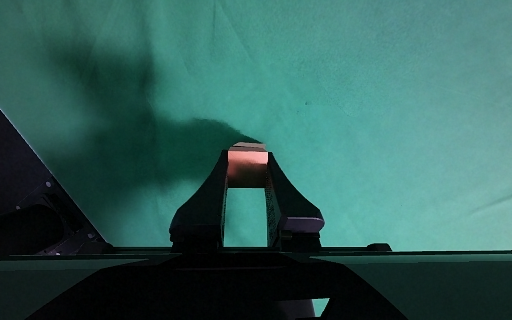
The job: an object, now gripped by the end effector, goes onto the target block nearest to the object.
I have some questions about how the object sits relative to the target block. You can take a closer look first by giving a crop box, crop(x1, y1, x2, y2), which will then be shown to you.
crop(190, 130, 290, 230)
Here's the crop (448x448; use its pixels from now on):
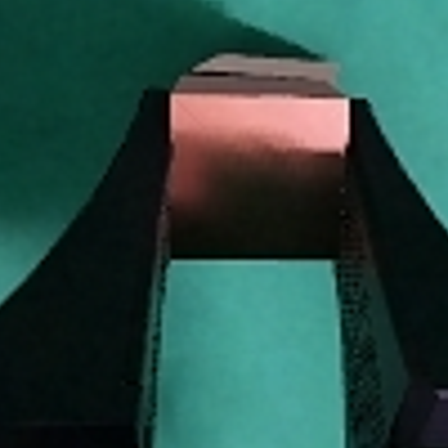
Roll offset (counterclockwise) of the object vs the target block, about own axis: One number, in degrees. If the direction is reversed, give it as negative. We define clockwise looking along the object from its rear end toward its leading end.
1
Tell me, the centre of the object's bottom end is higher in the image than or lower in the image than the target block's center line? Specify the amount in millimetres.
0.0 mm
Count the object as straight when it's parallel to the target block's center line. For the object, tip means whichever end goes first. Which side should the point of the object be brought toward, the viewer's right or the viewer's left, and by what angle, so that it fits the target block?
The viewer's right, 13°
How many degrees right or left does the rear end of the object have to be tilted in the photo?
13° left.
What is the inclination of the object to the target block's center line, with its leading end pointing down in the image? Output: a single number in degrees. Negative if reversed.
2
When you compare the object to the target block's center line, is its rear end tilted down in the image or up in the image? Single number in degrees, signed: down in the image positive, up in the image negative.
-2
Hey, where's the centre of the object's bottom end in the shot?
(251, 145)
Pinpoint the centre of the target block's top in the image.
(255, 141)
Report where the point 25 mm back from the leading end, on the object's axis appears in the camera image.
(257, 174)
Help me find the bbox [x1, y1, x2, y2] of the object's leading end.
[178, 74, 325, 212]
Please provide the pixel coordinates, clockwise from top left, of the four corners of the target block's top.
(188, 68), (329, 79), (320, 211), (185, 198)
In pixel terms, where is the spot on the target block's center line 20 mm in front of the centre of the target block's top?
(235, 164)
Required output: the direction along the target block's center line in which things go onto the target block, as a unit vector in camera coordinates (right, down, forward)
[0.13, -0.22, 0.97]
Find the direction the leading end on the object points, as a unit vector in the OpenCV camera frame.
[-0.10, -0.19, 0.98]
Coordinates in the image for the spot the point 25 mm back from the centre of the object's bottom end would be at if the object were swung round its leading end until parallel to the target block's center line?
(225, 178)
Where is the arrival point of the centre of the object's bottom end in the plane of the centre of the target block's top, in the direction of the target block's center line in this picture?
(255, 140)
